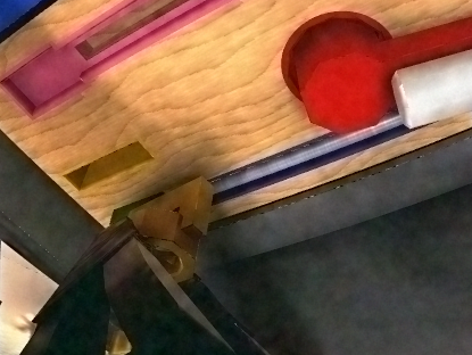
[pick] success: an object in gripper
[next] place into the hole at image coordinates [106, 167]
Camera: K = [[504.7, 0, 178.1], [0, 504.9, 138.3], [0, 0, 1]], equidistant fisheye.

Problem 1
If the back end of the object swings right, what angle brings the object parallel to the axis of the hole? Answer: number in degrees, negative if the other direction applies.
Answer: 1
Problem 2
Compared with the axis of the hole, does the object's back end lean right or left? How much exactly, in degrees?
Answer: 1 deg left
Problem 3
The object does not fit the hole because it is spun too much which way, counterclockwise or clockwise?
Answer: counterclockwise
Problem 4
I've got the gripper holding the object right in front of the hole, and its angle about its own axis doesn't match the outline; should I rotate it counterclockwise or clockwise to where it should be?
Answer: Rotate it 6° clockwise.
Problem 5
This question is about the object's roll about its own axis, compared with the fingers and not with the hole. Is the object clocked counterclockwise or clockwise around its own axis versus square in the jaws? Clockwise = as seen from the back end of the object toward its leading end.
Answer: Counterclockwise
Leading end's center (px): (170, 199)
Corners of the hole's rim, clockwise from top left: (64, 175), (138, 141), (154, 159), (79, 190)
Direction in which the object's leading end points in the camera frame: [0.17, -0.64, 0.75]
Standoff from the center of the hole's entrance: 9.9 mm
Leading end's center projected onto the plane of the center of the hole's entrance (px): (174, 180)
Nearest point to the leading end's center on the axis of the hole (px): (100, 186)
